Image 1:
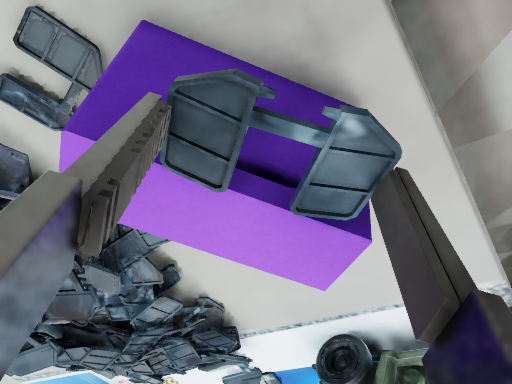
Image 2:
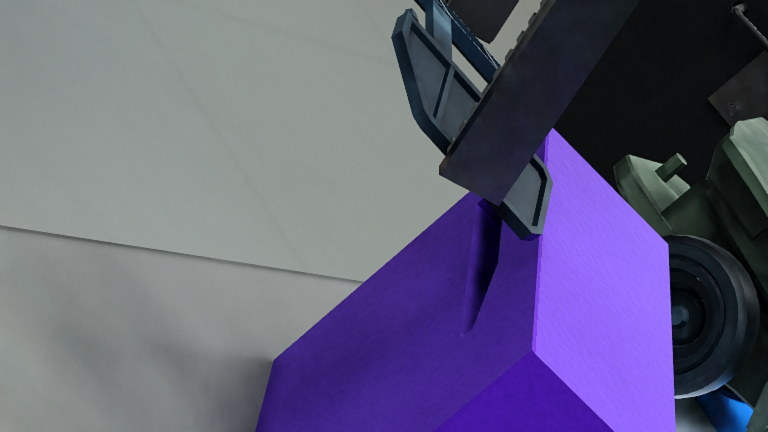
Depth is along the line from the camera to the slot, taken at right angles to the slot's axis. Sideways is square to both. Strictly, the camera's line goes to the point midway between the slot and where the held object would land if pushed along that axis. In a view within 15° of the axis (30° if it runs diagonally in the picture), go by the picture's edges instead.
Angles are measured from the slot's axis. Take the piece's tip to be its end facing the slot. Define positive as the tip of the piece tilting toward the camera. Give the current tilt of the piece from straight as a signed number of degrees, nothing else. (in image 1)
-6
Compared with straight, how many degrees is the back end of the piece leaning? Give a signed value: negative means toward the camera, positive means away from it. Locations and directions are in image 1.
-6°
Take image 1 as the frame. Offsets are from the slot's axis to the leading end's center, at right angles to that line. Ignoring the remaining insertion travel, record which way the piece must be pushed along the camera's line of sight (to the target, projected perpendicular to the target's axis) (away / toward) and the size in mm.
Away, 21 mm
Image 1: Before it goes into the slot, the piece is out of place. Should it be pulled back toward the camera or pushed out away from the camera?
Pushed out
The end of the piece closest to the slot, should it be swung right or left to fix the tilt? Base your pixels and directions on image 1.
It should be swung left.
